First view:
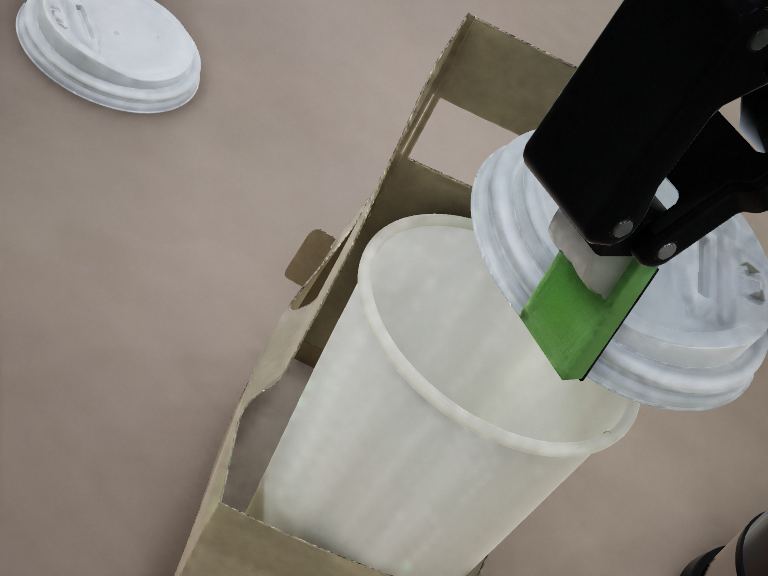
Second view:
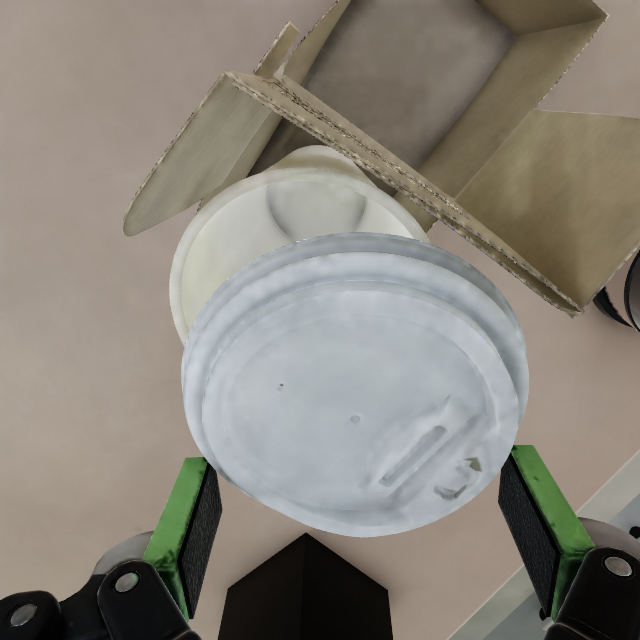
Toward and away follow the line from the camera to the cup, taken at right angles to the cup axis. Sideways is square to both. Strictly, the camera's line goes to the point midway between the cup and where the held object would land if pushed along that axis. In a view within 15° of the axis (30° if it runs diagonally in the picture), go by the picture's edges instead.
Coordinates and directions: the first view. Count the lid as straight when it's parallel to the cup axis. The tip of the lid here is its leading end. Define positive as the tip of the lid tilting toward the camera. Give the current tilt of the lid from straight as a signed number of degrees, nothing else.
-3

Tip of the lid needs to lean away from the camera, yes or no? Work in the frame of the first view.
No

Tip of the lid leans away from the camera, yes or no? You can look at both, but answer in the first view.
Yes

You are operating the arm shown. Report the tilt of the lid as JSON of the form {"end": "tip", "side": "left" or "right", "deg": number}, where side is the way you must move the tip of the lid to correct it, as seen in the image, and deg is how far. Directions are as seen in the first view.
{"end": "tip", "side": "right", "deg": 4}

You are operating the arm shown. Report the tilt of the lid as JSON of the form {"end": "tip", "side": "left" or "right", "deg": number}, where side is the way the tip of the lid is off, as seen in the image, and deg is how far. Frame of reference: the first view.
{"end": "tip", "side": "left", "deg": 4}

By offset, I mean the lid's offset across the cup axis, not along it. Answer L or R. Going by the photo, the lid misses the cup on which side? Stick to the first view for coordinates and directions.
R

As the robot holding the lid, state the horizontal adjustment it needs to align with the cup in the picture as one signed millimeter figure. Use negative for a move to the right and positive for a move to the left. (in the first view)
+15.6 mm

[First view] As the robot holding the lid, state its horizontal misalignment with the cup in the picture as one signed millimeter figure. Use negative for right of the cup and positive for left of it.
-15.6 mm
